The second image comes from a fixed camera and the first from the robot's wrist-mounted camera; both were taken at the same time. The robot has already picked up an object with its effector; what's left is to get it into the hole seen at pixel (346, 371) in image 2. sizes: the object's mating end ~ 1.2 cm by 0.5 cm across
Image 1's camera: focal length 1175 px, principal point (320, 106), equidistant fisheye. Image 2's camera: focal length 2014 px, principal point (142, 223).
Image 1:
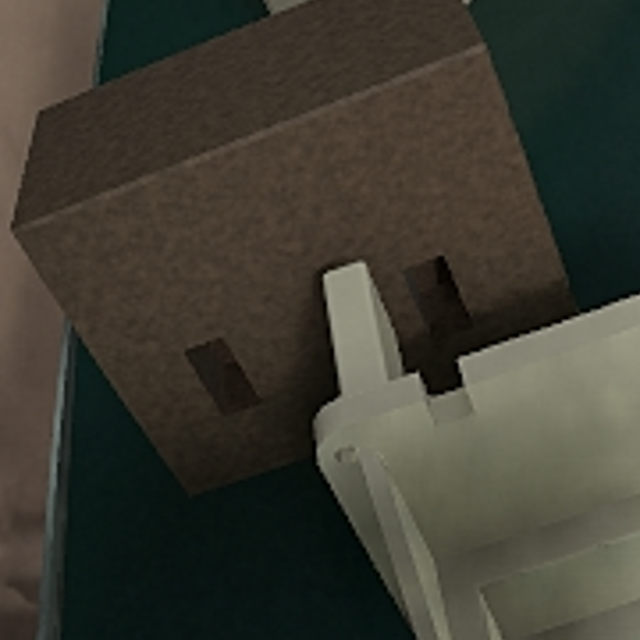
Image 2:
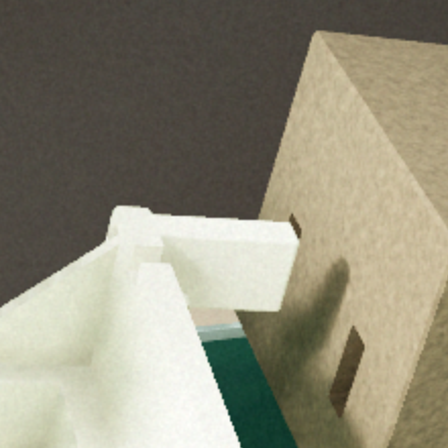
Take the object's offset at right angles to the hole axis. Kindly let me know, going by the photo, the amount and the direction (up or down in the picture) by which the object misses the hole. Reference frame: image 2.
Up, 13.8 mm
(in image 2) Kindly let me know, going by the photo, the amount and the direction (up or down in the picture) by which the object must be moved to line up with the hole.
Down, 13.8 mm
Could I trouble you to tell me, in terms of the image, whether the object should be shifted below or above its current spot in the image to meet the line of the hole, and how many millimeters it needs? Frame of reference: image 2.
Below, 13.8 mm
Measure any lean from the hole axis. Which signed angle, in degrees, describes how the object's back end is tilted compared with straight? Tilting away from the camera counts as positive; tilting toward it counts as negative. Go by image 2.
+2°
